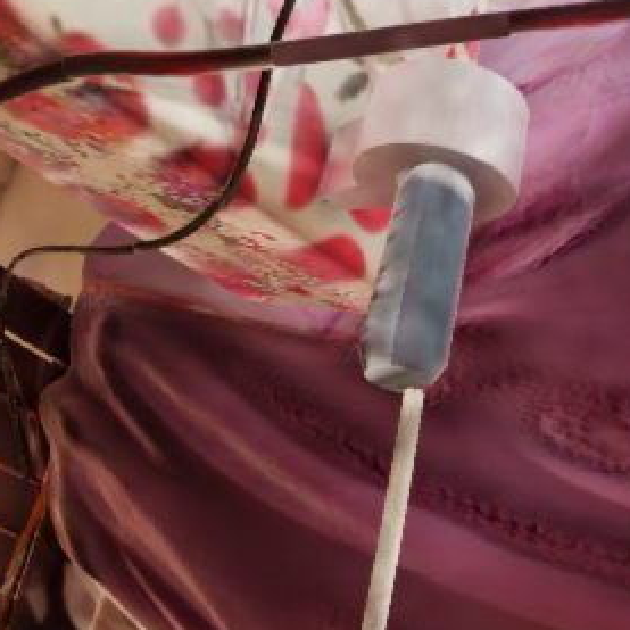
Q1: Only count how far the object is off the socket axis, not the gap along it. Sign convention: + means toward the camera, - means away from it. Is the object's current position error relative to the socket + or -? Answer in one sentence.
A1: The error is +.

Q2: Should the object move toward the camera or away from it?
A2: away

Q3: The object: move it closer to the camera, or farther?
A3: Farther

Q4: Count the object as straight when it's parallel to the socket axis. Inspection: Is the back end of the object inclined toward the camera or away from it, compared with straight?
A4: The back end is inclined 12° toward the camera.

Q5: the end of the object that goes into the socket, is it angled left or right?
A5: left

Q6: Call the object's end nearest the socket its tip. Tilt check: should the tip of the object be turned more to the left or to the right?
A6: right

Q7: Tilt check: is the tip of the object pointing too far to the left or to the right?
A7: left

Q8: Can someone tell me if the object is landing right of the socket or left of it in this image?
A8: It's landing right of it.
